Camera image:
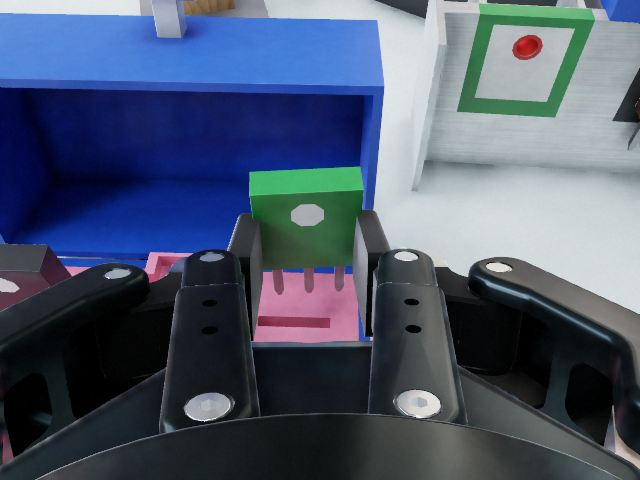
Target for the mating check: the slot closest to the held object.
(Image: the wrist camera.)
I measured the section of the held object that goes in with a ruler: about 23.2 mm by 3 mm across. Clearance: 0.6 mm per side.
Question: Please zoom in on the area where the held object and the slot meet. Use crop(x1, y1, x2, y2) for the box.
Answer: crop(190, 140, 410, 360)
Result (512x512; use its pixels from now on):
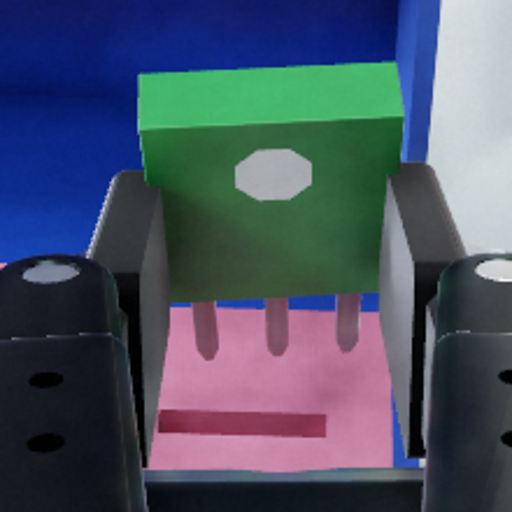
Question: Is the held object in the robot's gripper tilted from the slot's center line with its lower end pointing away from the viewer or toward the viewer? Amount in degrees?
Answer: 0 deg
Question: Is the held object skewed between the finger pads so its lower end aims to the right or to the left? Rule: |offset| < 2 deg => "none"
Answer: none
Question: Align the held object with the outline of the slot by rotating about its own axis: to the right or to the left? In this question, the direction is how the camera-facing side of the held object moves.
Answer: left
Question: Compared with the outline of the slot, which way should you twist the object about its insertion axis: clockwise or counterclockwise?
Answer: Twist it clockwise.
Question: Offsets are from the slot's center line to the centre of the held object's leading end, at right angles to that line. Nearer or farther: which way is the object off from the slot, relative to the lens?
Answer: Farther
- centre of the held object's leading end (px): (277, 353)
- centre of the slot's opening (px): (242, 423)
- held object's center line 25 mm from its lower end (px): (274, 249)
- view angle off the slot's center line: 30 deg
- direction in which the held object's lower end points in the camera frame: [0.00, 0.62, 0.78]
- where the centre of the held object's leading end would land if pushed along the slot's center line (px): (278, 382)
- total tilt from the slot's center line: 0 deg
